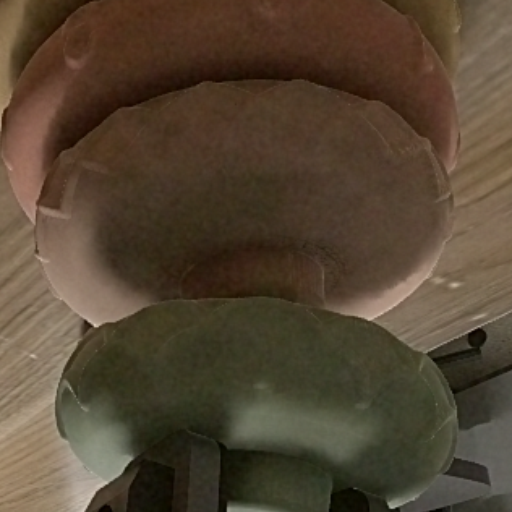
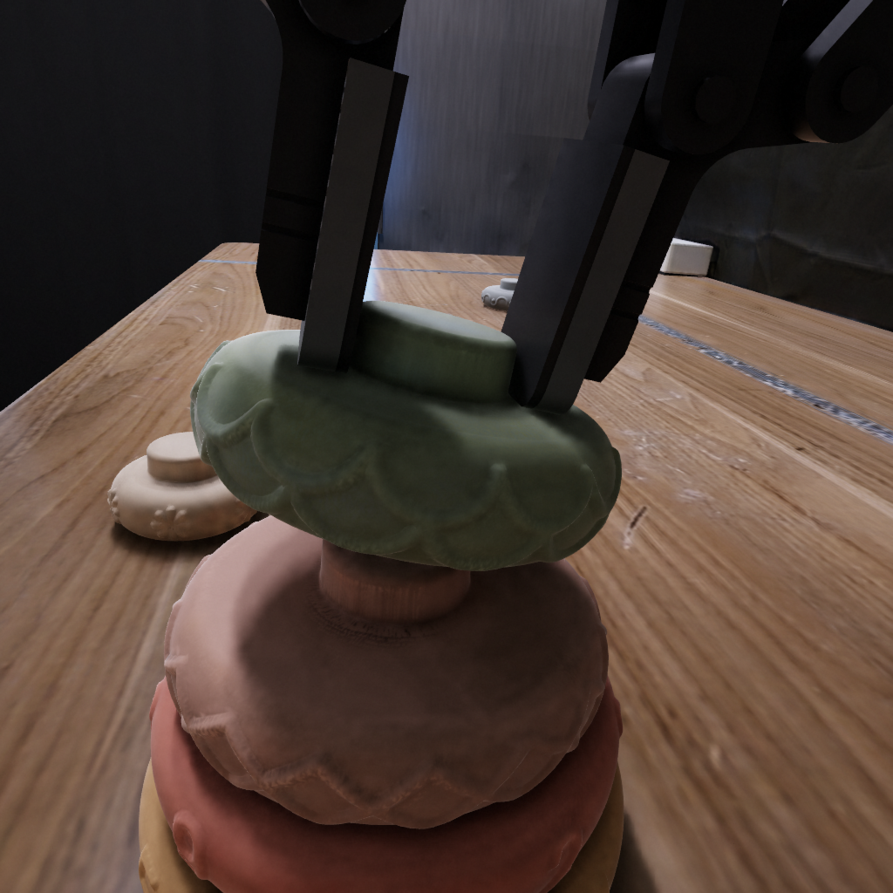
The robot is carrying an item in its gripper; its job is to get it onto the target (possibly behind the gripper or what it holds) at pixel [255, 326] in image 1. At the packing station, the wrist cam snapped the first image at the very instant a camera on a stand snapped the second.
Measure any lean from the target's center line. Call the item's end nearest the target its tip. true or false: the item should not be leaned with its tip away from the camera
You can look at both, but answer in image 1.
true
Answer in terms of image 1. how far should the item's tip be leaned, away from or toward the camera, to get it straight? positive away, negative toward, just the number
-5.0°
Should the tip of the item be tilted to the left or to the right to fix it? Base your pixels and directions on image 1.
The tip should be tilted to the left.
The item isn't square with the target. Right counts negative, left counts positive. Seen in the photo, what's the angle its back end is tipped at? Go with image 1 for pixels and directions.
10.2°
